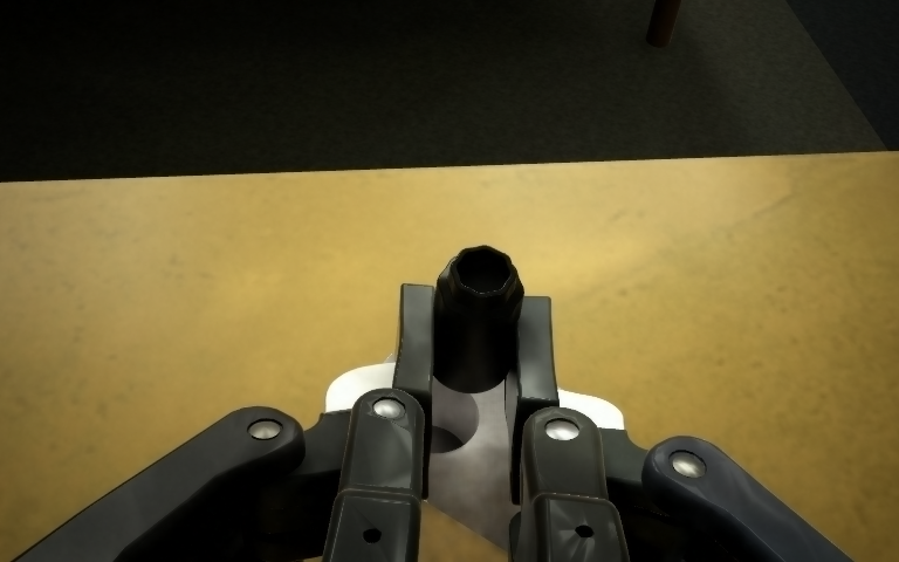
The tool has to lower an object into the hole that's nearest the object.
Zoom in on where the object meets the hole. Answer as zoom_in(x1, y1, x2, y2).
zoom_in(270, 190, 610, 530)
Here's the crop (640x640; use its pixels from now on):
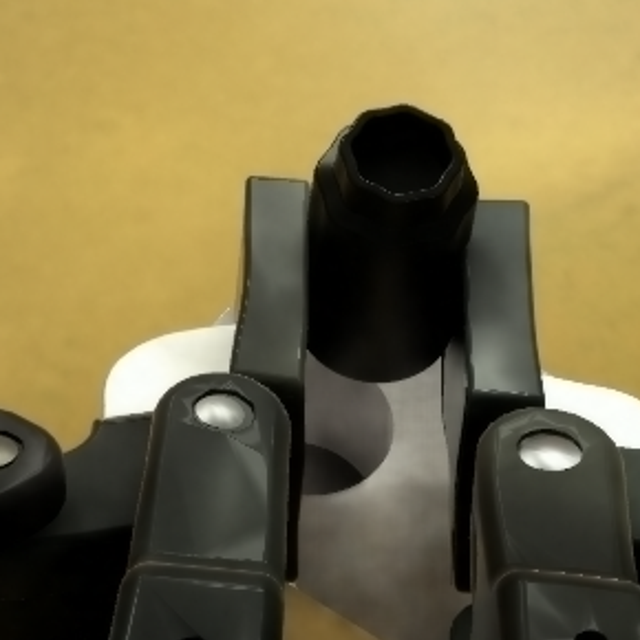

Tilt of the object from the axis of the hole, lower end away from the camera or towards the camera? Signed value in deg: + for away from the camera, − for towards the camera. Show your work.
Lower end at [374, 314]
20 mm back along its center line: [392, 207]
If it were straight, that would be at [396, 185]
The difference has a component of 20.7 px towards the camera
At about 7.5 px/mm, that's 20.7 / 7.5 = 2.8 mm
Its upper end leans asin(2.8 / 20) = 8° that way, so its lower end points away from the camera
So: 8

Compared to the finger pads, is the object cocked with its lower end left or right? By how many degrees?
0°

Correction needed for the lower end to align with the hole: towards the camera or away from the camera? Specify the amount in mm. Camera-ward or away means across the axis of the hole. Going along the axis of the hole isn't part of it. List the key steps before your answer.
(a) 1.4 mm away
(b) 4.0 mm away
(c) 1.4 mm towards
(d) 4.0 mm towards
Lower end at [374, 314], hole at [306, 421]
Gap along the axis ≈ 15.2 mm
Pushed straight in, it lands at [359, 400]
Its miss has a component of 29.2 px away from the camera
Scale that way ≈ 7.33 px/mm
Offset = 29.2 / 7.33 = 4.0 mm
So: d

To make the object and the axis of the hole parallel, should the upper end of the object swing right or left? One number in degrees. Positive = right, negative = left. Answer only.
0

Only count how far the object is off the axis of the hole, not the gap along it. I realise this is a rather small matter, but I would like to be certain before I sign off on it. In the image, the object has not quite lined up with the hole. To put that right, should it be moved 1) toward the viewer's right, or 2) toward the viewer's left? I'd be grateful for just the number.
2

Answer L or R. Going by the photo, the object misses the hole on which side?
R
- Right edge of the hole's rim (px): [393, 435]
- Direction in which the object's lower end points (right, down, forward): [-0.07, 0.58, 0.81]
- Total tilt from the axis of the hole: 8°
